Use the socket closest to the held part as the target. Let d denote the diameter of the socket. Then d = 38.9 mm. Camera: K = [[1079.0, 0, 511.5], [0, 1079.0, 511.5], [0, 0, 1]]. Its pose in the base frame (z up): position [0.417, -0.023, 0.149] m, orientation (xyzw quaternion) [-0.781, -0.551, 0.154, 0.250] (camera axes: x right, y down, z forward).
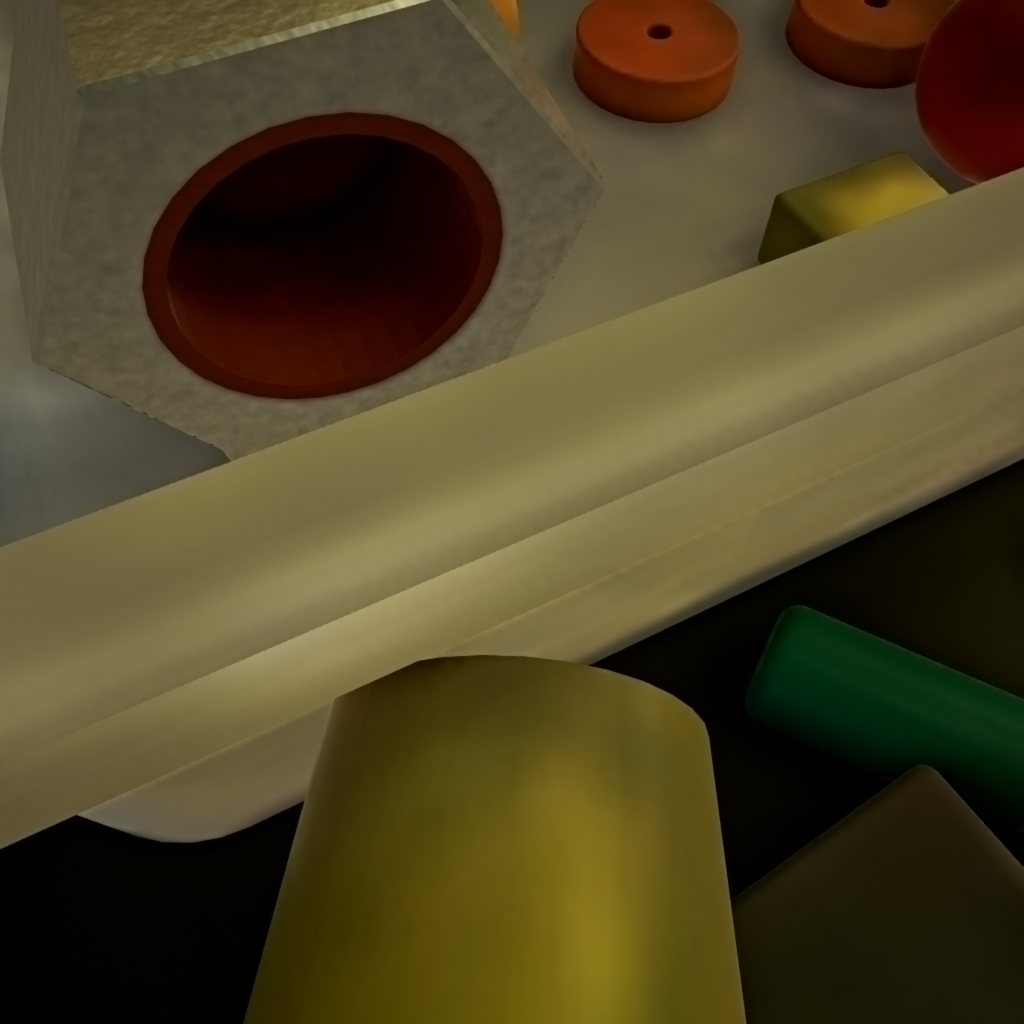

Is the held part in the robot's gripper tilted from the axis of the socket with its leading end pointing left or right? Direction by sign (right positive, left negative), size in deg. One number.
24
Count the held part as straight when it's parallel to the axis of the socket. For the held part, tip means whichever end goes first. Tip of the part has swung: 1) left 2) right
2
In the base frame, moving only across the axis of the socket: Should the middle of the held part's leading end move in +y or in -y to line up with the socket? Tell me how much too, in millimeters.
1 mm +y
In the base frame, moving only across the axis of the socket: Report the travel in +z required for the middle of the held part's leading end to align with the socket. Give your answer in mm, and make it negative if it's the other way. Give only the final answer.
-6
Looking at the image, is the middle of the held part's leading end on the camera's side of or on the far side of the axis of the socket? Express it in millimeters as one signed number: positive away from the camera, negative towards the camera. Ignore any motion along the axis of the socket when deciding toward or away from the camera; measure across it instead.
-6
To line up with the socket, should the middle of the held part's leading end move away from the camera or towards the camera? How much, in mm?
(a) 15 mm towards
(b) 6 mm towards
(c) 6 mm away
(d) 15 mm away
c
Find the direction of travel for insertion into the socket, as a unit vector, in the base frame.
[-1.00, 0.00, 0.00]
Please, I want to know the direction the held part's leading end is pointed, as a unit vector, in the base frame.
[-0.91, 0.41, 0.03]
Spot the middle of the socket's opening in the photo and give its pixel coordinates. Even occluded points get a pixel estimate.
[331, 273]
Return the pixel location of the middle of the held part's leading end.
[517, 736]
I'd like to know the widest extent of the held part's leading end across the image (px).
381
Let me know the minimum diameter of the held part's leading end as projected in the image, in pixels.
141
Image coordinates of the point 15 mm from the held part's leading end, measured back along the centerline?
[505, 919]
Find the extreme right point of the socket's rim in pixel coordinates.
[481, 218]
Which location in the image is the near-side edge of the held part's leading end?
[490, 654]
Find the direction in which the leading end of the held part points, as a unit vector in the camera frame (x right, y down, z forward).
[0.07, -0.84, 0.54]
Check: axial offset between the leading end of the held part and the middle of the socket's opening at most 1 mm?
No
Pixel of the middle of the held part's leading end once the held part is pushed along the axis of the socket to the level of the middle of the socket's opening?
[321, 233]
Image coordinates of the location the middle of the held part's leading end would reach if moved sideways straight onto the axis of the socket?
[520, 762]
